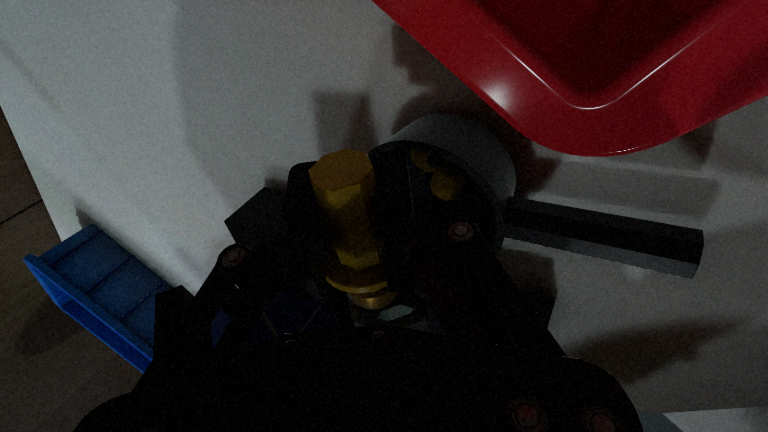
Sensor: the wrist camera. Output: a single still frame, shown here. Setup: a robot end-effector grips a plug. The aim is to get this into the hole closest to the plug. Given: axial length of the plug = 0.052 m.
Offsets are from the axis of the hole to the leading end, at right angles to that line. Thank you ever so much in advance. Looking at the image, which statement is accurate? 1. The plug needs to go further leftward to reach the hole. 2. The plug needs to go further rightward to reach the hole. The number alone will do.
2
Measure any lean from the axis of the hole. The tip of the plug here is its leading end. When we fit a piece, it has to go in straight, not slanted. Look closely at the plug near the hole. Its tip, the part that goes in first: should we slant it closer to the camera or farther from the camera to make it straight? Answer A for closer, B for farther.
A
